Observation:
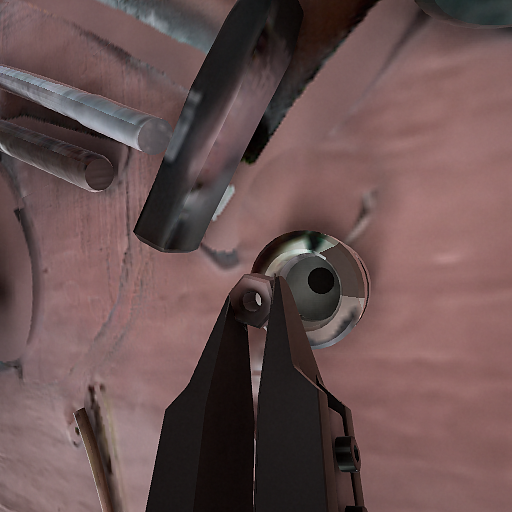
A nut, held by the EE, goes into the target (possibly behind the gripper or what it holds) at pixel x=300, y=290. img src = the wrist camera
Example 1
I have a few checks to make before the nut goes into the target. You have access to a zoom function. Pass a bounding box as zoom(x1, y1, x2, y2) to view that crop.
zoom(130, 140, 370, 380)
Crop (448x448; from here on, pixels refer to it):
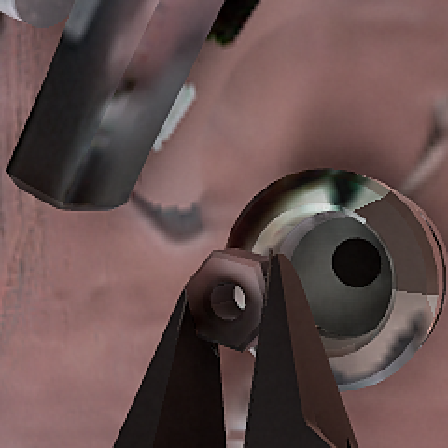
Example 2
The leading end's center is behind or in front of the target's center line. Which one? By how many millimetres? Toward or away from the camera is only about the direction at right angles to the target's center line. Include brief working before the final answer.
Leading end at (252, 294), target at (318, 280)
Gap along the axis ≈ 5.4 mm
Pushed straight in, it lands at (265, 290)
Its miss has a component of 53.6 px away from the viewer
Scale that way ≈ 5.41 px/mm
Offset = 53.6 / 5.41 = 9.9 mm
Final answer: 9.9 mm behind
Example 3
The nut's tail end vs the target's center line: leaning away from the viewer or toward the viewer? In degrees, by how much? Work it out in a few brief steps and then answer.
Leading end at (252, 294)
10 mm back along its center line: (224, 301)
If it were straight, that would be at (224, 302)
The difference has a component of 0.4 px toward the viewer
At about 5.83 px/mm, that's 0.4 / 5.83 = 0.1 mm
Its tail end leans asin(0.1 / 10) = 1° that way, so its leading end points away from the viewer
Final answer: 1 deg toward
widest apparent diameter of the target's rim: 153 px
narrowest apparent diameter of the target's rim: 143 px
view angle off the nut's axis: 25 deg
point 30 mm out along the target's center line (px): (240, 305)
